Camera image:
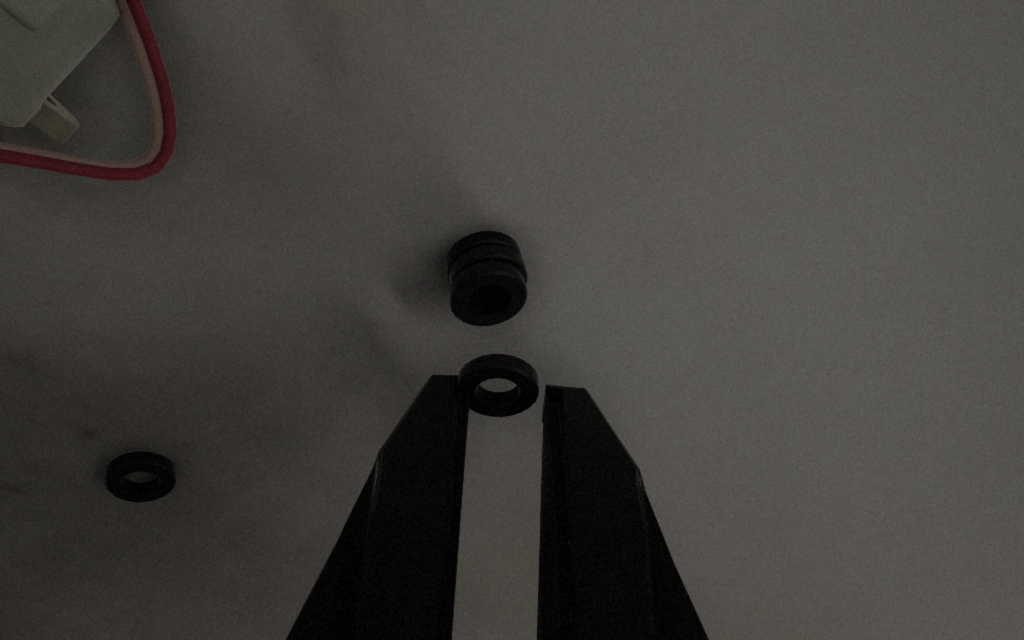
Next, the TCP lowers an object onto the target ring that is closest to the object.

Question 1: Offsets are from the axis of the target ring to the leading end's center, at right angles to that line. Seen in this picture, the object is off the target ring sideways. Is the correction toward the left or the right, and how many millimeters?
Toward the right, 1.1 mm
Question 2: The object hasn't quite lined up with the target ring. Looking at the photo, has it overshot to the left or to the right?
It has overshot to the left.
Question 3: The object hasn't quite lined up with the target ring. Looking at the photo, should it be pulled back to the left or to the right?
It should be pulled back to the right.
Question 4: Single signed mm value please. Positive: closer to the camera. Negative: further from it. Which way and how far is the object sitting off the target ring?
-3.1
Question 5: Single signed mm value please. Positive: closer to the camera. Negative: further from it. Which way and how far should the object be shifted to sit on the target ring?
3.1
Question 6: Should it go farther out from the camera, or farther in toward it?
Farther in toward the camera, 3.1 mm.
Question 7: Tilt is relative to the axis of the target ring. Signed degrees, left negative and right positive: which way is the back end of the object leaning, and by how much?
-11.1°
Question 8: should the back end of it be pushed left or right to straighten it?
right
